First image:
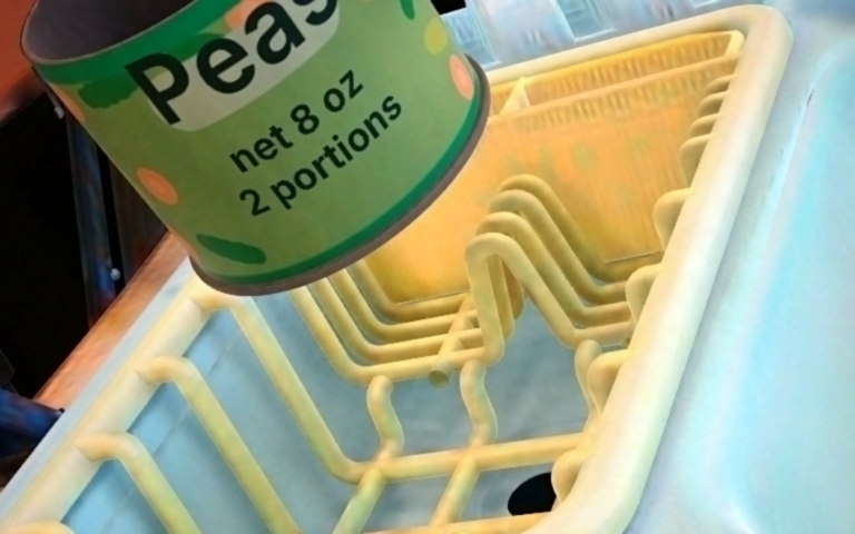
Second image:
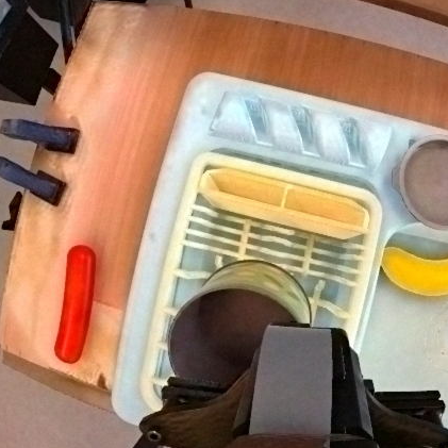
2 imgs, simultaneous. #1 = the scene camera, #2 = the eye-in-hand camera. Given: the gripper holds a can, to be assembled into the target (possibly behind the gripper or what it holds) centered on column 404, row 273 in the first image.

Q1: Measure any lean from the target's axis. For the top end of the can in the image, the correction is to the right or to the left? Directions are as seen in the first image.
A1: right
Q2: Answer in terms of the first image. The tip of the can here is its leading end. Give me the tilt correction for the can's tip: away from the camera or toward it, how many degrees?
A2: Toward the camera, 7°
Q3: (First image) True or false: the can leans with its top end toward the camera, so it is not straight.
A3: True
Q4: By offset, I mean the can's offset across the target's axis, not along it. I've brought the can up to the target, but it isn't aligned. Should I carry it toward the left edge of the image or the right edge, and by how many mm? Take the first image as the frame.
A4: The right edge, 2 mm
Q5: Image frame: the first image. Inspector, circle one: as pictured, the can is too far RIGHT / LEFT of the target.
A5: Left
